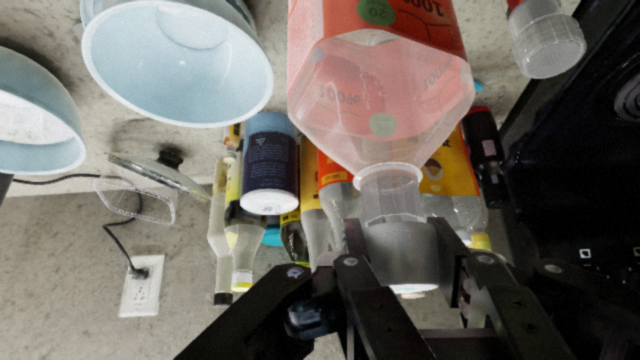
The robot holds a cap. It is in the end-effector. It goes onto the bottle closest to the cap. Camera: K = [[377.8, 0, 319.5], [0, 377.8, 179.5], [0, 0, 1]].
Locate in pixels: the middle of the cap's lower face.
(395, 231)
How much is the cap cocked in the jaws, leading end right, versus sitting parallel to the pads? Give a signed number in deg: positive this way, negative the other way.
-0.7
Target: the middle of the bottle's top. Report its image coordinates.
(393, 224)
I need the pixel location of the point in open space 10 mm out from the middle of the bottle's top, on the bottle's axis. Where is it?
(396, 246)
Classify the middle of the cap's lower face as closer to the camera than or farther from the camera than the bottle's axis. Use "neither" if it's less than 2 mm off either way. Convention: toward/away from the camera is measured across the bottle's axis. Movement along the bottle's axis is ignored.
Closer
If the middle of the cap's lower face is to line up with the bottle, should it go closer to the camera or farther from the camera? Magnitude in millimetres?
6 mm farther
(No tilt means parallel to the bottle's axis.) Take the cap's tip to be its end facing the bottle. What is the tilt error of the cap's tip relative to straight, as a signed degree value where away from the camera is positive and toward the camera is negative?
-3.1°
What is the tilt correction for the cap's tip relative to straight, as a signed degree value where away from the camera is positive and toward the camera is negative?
+3.1°
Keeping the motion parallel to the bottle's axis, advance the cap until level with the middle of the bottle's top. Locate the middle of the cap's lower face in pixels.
(394, 219)
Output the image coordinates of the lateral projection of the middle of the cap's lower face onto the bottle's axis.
(394, 236)
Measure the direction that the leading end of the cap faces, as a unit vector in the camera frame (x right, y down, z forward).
[-0.03, -0.92, 0.39]
